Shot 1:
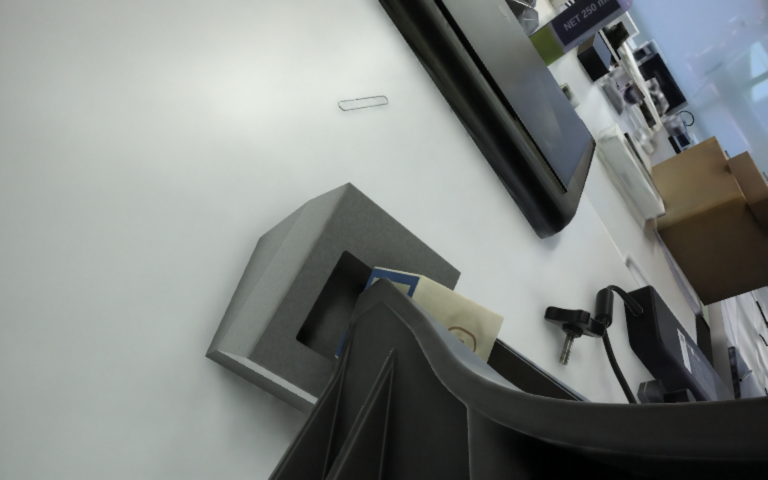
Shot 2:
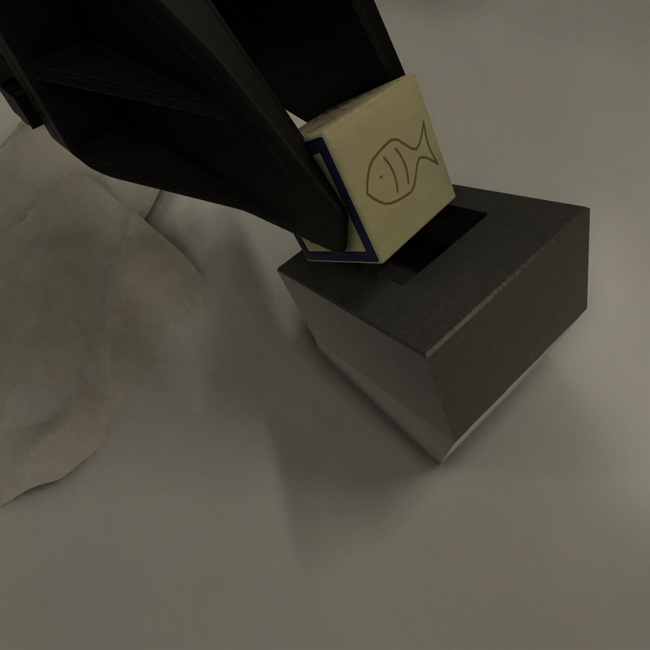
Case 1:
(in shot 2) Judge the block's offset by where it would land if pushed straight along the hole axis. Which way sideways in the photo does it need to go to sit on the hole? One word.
right
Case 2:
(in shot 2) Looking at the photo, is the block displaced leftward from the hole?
Yes
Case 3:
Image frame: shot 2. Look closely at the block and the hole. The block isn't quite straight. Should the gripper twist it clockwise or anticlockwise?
clockwise
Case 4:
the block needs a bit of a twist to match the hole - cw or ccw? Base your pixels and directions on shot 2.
cw
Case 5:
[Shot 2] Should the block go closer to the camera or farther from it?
Farther
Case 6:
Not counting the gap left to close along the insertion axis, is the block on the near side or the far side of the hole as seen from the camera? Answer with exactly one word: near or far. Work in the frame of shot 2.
near
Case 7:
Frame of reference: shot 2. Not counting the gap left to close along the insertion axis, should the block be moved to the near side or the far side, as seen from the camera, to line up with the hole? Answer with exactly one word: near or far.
far
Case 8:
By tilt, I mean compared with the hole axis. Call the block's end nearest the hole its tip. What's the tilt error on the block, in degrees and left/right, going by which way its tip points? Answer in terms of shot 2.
5° right
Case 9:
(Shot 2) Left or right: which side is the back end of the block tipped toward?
Left
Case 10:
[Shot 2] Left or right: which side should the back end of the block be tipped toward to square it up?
Right
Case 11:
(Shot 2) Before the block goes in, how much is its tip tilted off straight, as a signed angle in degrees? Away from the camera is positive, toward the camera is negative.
-10°
